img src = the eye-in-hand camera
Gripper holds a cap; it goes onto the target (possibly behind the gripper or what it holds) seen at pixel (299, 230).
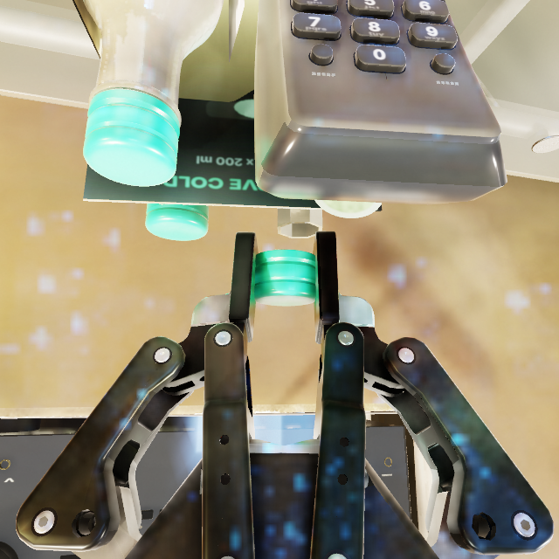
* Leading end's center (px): (285, 258)
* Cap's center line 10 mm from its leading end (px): (285, 284)
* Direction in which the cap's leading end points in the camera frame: [0.01, -0.97, 0.24]
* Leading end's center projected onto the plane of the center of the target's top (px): (285, 219)
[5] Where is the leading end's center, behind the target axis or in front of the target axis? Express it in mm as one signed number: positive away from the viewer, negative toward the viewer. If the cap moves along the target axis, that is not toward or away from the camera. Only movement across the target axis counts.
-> -12.4
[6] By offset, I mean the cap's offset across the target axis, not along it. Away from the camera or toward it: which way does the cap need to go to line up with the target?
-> away
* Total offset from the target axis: 13.7 mm
